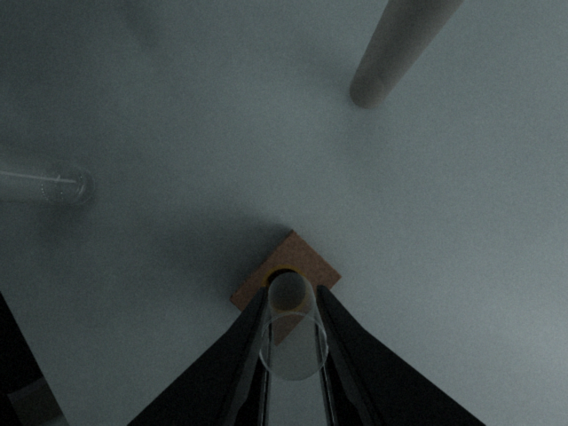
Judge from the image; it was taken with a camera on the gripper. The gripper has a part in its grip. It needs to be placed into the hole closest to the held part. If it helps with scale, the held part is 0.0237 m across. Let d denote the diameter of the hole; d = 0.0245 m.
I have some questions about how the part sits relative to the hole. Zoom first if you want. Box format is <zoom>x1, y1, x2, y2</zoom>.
<zoom>230, 240, 360, 370</zoom>
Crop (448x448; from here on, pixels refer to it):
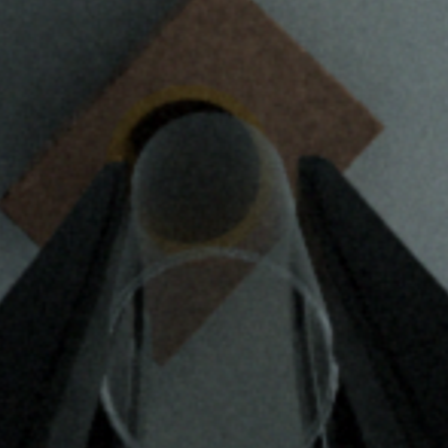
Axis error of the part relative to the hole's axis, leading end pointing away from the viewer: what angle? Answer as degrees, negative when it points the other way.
-4
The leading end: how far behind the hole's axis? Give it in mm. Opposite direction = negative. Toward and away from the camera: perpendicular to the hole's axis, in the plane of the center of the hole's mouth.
-1.5
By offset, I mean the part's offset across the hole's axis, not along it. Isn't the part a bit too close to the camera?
Yes
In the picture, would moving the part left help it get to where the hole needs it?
Yes
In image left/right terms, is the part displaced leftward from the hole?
No
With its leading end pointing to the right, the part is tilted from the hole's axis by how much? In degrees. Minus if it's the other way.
0
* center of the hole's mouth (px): (189, 171)
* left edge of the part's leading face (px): (131, 190)
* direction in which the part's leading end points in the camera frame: [0.02, -0.02, 1.00]
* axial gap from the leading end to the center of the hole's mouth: 12.9 mm
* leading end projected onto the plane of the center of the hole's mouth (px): (207, 161)
